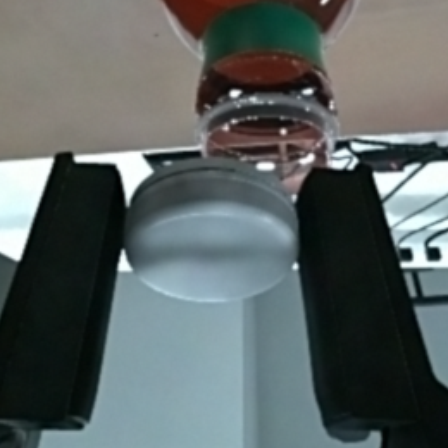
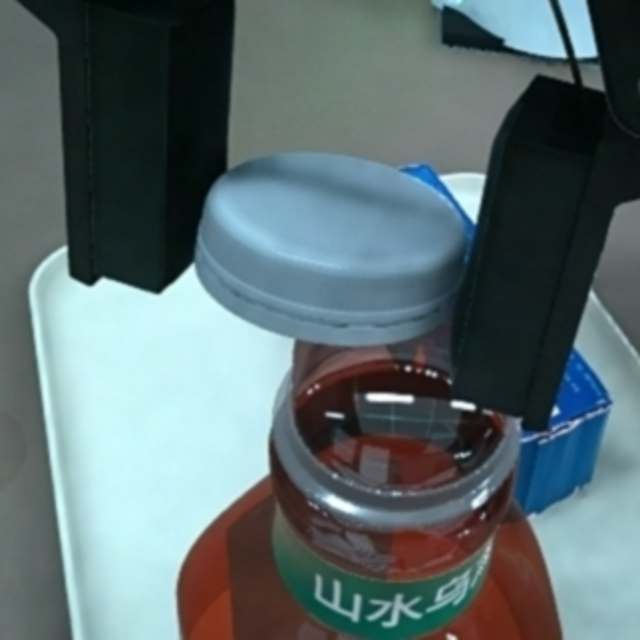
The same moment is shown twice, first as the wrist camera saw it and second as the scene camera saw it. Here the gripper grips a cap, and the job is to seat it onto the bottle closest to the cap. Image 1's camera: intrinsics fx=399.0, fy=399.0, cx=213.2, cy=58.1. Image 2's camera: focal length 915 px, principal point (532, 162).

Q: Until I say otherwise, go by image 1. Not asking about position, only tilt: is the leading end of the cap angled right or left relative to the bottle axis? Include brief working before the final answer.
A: Leading end at (211, 213)
10 mm back along its center line: (211, 253)
If it were straight, that would be at (209, 258)
The difference has a component of 2.5 px right
At about 4.44 px/mm, that's 2.5 / 4.44 = 0.6 mm
Its rear end leans asin(0.6 / 10) = 3° that way, so its leading end points left
Answer: Left
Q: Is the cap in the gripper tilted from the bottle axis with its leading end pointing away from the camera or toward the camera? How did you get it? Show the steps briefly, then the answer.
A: Leading end at (211, 213)
10 mm back along its center line: (211, 253)
If it were straight, that would be at (209, 258)
The difference has a component of 3.4 px toward the camera
At about 1.27 px/mm, that's 3.4 / 1.27 = 2.7 mm
Its rear end leans asin(2.7 / 10) = 16° that way, so its leading end points away from the camera
Answer: Away
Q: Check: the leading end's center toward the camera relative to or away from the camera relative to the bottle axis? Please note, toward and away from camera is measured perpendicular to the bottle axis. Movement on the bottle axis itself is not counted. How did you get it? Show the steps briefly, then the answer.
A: Image 1: leading end at (211, 213), bottle at (267, 185)
Image 2: leading end at (331, 270), bottle at (407, 355)
Let g be the gap along the axis, d the offset away from image 1's camera, and s the offset to the right in image 1
s ≈ -14.1 mm
In image 1 it looks 6.4 mm out along the axis: 0.92 g + 0.39 d + 0.03 s = 6.4
In image 2 it looks 11.4 mm out along the axis: 0.66 g - 0.75 d - 0.09 s = 11.4
Solving: g = 9.6 mm, d = -5.1 mm
Answer: Toward
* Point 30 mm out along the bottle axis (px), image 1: (273, 318)
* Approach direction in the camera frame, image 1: [0.04, -0.76, 0.65]
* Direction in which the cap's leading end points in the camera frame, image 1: [0.00, -0.56, 0.83]
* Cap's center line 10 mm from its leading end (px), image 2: (342, 213)
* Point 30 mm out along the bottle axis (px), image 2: (427, 209)
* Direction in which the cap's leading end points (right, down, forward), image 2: [-0.25, 0.90, 0.35]
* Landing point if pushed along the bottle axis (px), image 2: (328, 313)
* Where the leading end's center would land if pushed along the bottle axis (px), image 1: (213, 176)
